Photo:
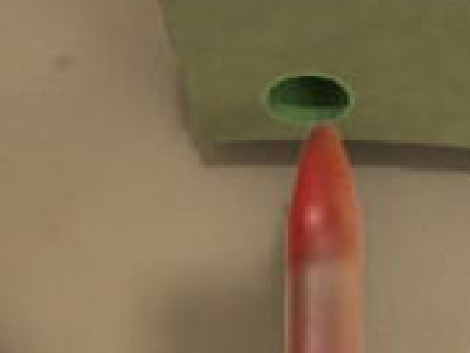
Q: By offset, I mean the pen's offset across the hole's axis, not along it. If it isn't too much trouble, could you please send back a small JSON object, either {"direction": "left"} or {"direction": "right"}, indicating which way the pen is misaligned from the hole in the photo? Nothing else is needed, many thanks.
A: {"direction": "right"}
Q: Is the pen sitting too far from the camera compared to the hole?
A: No
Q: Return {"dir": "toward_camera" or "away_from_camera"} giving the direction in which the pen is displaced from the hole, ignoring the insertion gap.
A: {"dir": "toward_camera"}
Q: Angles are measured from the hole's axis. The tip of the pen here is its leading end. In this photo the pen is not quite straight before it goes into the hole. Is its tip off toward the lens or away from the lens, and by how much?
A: Away from the lens, 8°
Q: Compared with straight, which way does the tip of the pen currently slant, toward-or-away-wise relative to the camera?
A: Away from the camera
